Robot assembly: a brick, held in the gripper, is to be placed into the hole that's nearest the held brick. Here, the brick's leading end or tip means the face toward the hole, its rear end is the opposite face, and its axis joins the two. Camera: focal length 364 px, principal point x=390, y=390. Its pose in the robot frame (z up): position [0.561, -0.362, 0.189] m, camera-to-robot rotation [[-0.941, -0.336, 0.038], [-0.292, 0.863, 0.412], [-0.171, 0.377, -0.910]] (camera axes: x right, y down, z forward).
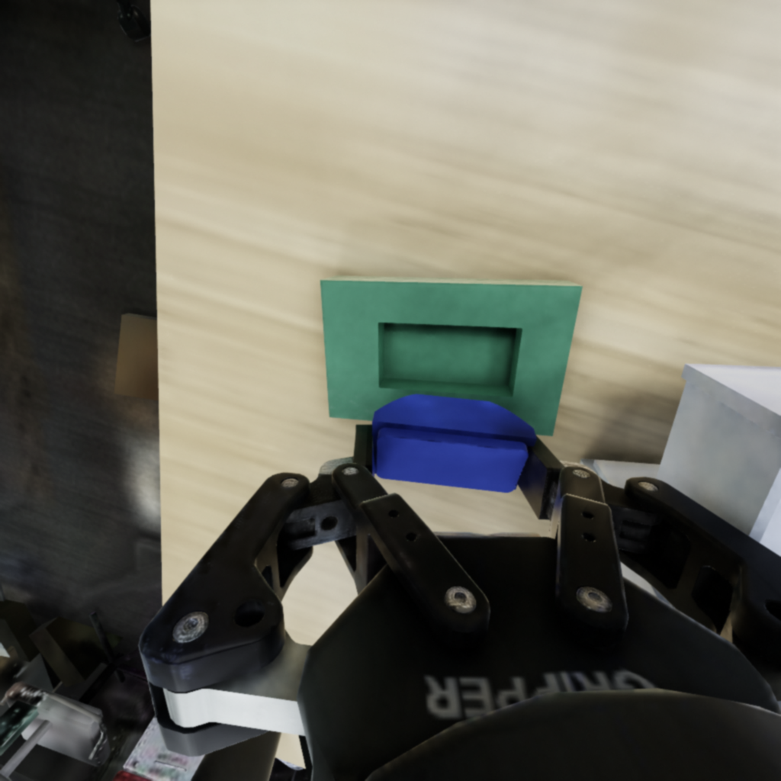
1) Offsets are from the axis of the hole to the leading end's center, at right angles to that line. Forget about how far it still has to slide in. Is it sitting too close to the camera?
No
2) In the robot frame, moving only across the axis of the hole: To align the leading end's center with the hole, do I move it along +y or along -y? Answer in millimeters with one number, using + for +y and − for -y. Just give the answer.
-24.2
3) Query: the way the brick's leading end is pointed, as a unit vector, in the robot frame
[0.14, -0.24, -0.96]
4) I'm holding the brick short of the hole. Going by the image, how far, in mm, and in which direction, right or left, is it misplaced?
2.9 mm, right
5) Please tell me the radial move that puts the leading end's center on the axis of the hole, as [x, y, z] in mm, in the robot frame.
[10.1, -24.2, 0.0]
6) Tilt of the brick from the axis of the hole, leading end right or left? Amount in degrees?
left, 4°
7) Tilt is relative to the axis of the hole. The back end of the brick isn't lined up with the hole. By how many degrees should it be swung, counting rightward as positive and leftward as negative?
-4°
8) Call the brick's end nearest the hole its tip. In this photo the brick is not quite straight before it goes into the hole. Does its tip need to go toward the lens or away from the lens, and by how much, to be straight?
Away from the lens, 16°
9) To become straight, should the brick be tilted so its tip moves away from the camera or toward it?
It should be tilted so its tip moves away from the camera.
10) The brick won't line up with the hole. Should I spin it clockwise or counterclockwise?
Spin it 5° counterclockwise.
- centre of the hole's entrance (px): x=445, y=359
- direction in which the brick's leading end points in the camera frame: [0.10, -0.62, 0.78]
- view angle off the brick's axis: 43°
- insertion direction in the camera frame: [0.17, -0.38, 0.91]
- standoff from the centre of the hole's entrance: 14.9 mm
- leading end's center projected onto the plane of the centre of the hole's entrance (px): x=447, y=410
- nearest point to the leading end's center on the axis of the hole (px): x=444, y=370
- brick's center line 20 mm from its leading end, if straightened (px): x=445, y=447
